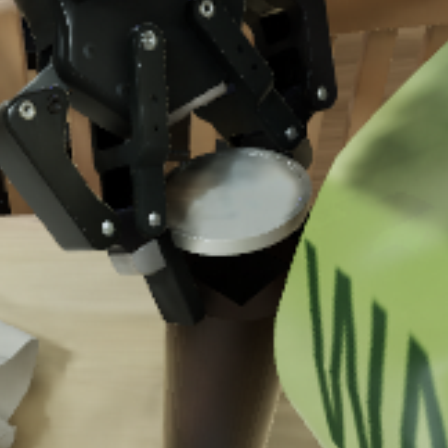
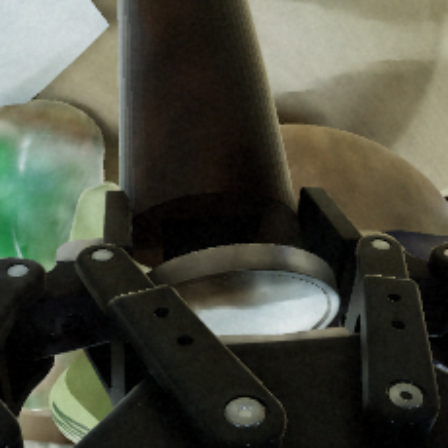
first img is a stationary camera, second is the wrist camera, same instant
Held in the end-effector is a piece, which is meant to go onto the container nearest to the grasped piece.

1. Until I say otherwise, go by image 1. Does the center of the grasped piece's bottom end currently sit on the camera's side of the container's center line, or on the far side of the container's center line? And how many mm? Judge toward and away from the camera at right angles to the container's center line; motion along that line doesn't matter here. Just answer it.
8 mm to the far side
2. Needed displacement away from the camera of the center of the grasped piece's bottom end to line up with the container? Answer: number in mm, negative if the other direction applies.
-8
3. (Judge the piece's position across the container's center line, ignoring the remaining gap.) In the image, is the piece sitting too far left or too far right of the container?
Left
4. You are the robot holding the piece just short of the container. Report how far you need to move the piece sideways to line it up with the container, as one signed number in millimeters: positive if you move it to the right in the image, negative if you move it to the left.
+6 mm
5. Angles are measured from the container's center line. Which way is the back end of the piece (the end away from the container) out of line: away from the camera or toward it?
Away from the camera
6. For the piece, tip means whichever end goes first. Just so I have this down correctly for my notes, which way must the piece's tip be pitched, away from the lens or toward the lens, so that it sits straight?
Away
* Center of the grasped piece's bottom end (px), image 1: [228, 206]
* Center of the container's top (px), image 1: [236, 268]
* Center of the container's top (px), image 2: [210, 239]
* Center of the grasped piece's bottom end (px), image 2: [231, 300]
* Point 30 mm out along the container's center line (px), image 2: [218, 335]
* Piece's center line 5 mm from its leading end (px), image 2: [233, 317]
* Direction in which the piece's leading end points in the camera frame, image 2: [0.00, -0.77, 0.64]
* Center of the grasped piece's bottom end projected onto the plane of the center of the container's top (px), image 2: [223, 223]
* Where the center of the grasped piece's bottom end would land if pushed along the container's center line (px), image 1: [222, 252]
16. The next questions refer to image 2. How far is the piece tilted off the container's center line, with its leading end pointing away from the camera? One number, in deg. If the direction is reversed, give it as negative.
+7
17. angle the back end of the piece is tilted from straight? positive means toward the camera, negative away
+7°
